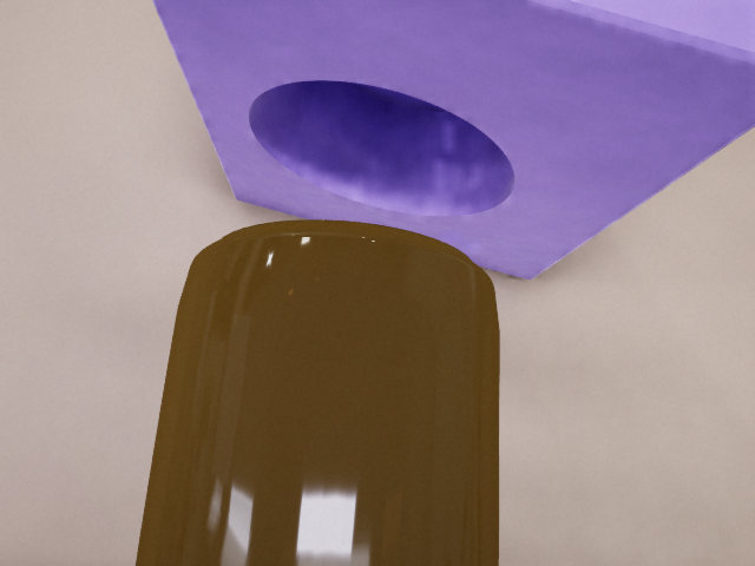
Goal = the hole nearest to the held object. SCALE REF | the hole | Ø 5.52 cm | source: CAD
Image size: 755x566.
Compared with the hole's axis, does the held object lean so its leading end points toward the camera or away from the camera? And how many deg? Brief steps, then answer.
If it were straight, the held object would be seen about 76° from end-on
It's seen about 73° from end-on
Its back end leans 76 - 73 = 3° toward the camera, so its leading end points away from the camera
So: Away, 3°
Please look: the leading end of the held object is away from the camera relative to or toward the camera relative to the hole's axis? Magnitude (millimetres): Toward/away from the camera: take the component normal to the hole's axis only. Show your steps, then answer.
Leading end at (345, 269), hole at (380, 160)
Gap along the axis ≈ 27.0 mm
Pushed straight in, it lands at (383, 133)
Its miss has a component of 26.7 px toward the camera
Scale that way ≈ 2.22 px/mm
Offset = 26.7 / 2.22 = 12.0 mm
So: Toward, 12.0 mm
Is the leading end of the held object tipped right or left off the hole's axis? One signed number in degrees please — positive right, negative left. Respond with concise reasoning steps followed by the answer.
Leading end at (345, 269)
30 mm back along its center line: (330, 444)
If it were straight, that would be at (297, 438)
The difference has a component of 32.9 px right
At about 6.1 px/mm, that's 32.9 / 6.1 = 5.4 mm
Its back end leans asin(5.4 / 30) = 10° that way, so its leading end points left
So: -10
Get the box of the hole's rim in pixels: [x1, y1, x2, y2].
[249, 80, 514, 216]
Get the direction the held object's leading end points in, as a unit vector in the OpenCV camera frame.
[0.07, -0.96, 0.28]
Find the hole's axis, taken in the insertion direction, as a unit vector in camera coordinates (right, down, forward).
[0.25, -0.94, 0.23]
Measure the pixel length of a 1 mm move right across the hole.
4.9
